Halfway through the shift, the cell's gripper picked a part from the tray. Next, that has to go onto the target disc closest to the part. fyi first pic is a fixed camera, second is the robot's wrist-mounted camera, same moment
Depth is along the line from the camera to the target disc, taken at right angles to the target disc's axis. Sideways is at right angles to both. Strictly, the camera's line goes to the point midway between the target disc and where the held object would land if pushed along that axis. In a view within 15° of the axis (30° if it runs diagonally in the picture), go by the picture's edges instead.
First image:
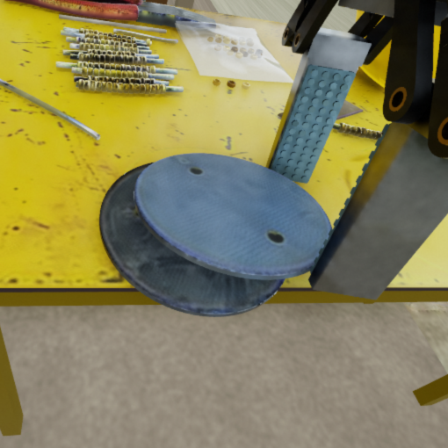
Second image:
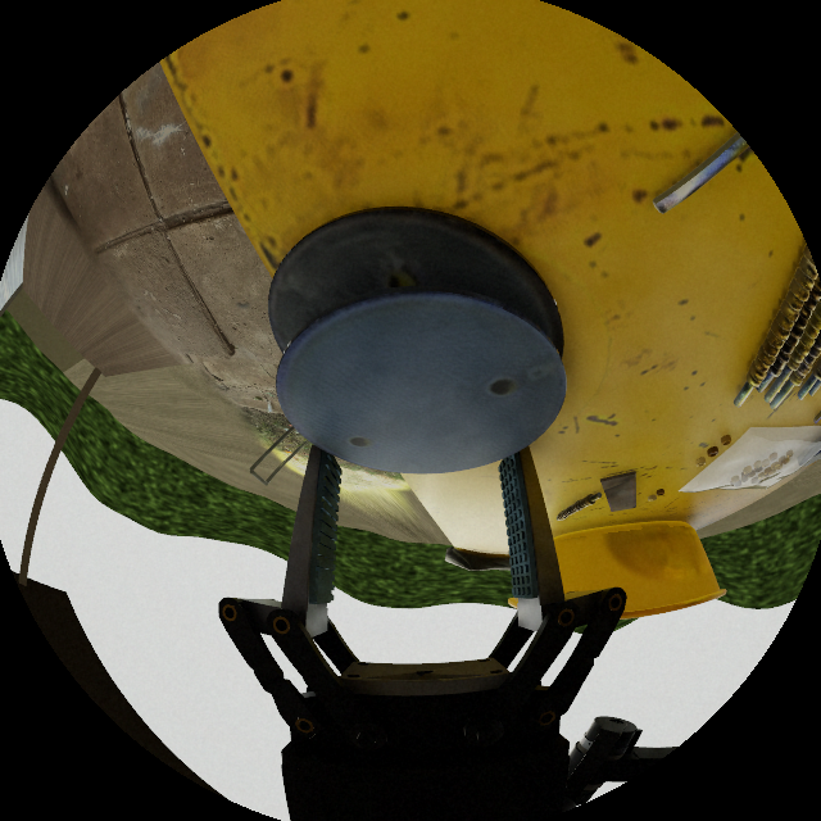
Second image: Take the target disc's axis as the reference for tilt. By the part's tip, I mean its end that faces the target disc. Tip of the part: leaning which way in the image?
Left
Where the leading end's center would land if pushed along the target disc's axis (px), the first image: (223, 218)
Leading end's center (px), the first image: (230, 204)
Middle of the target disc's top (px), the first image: (196, 222)
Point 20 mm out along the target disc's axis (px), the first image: (208, 191)
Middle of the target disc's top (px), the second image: (406, 358)
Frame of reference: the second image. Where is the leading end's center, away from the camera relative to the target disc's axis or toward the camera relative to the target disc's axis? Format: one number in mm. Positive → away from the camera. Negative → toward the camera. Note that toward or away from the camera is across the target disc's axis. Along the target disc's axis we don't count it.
12.0
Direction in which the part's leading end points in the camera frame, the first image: [-0.13, 0.83, 0.55]
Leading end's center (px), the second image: (421, 412)
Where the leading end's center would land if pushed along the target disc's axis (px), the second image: (426, 387)
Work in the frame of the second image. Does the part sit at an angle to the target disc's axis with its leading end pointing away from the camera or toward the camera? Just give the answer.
Away
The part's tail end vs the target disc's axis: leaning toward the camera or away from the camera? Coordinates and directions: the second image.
Toward
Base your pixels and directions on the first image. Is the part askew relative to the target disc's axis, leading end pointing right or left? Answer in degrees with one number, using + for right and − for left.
6
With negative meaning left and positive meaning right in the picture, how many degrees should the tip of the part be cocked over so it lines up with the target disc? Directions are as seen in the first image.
-6°
